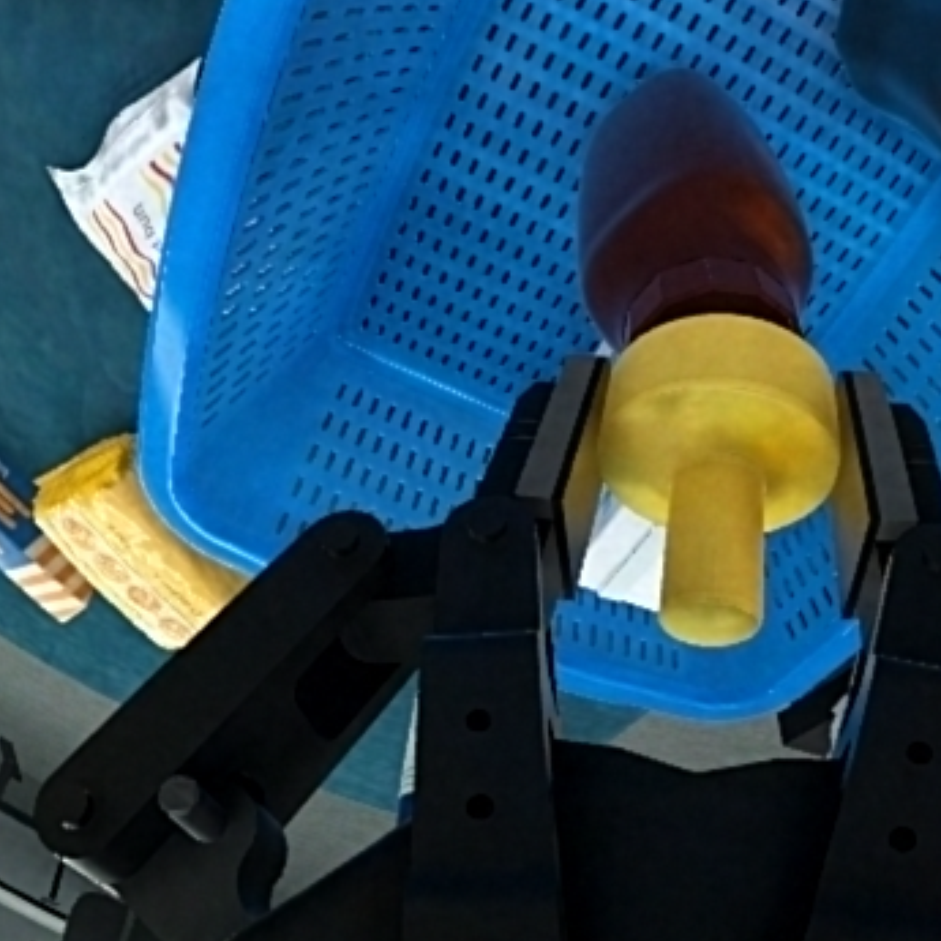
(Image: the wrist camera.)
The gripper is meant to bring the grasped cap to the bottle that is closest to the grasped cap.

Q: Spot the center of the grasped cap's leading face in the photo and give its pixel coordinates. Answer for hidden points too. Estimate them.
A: (721, 400)
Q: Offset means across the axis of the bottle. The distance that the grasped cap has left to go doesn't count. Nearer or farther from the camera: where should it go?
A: nearer
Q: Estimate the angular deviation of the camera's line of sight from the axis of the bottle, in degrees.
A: 35°
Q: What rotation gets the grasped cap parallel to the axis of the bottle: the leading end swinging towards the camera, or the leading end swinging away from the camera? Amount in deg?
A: away, 8°
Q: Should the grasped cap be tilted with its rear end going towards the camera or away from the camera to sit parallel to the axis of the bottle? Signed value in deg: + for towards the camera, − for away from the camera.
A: +8
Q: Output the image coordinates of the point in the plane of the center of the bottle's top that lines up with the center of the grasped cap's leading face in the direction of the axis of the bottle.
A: (716, 377)
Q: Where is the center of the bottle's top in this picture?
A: (717, 365)
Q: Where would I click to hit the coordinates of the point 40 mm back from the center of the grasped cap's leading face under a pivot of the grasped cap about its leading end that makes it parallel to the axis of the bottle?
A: (754, 571)
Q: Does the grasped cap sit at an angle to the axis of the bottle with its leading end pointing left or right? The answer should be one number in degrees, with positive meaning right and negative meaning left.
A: +10
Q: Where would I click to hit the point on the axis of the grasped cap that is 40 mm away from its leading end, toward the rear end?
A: (711, 599)
